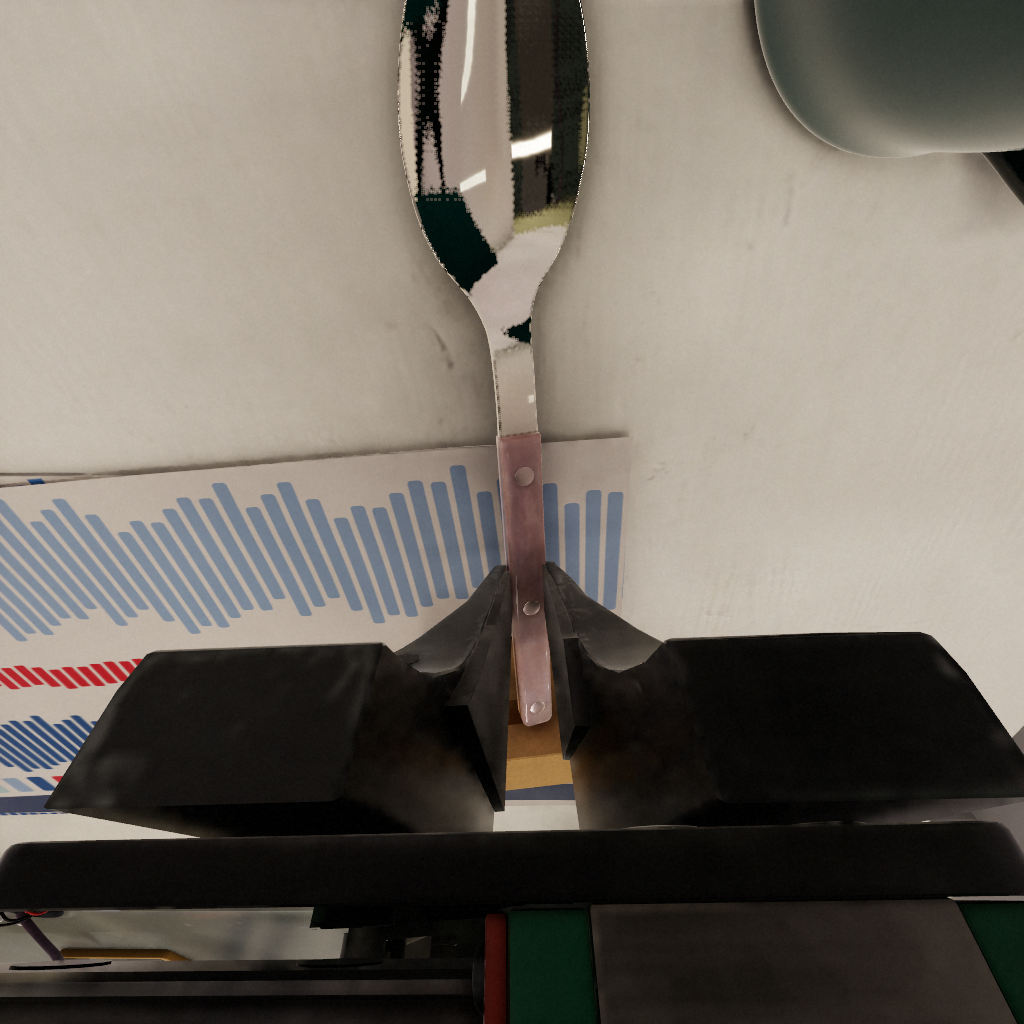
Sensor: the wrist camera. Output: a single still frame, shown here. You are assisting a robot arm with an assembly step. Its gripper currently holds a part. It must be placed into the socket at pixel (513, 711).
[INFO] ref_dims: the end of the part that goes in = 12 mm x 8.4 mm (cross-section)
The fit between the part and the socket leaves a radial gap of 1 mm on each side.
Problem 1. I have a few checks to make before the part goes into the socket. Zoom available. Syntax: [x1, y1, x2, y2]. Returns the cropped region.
[450, 610, 610, 770]
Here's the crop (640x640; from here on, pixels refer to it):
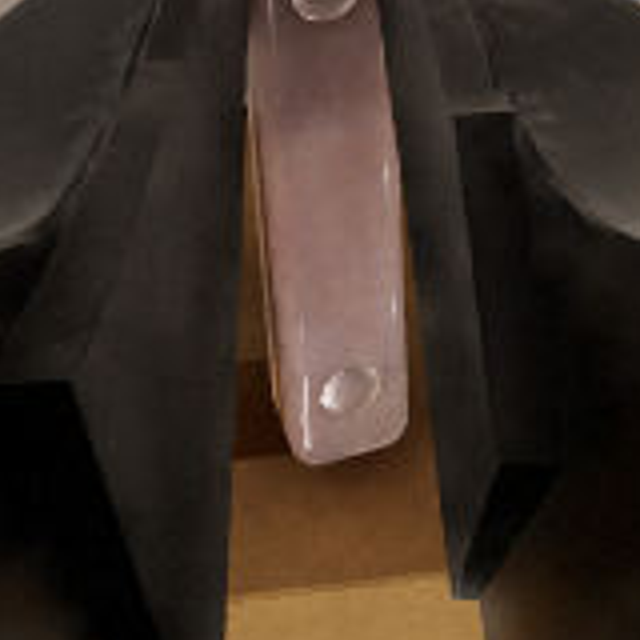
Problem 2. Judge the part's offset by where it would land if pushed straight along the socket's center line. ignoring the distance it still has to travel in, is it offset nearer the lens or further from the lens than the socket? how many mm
nearer the lens, 5 mm
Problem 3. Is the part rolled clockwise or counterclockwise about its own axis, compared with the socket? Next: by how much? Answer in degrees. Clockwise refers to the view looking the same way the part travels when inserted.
13° counterclockwise
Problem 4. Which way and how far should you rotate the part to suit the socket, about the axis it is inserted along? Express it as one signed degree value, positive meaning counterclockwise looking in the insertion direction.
-13°
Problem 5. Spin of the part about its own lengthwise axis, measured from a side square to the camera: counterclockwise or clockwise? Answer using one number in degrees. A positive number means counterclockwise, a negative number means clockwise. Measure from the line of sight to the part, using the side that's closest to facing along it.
15
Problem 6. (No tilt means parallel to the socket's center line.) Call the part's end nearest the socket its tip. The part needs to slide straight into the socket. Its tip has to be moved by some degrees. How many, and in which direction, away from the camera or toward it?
8 degrees, away from the camera.
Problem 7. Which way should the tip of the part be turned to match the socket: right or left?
Right
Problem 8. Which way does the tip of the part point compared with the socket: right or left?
Left
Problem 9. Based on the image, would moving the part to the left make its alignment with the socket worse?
No
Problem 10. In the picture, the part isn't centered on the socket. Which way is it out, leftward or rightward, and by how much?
Rightward, 8 mm
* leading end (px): (342, 437)
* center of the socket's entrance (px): (254, 407)
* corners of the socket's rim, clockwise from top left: (182, 367), (319, 351), (330, 449), (186, 466)
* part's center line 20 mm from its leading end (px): (332, 286)
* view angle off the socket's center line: 32°
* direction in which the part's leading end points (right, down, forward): [0.07, 0.90, 0.43]
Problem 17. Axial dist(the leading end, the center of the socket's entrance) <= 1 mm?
yes
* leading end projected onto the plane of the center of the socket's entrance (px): (342, 438)
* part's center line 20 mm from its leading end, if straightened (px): (328, 314)
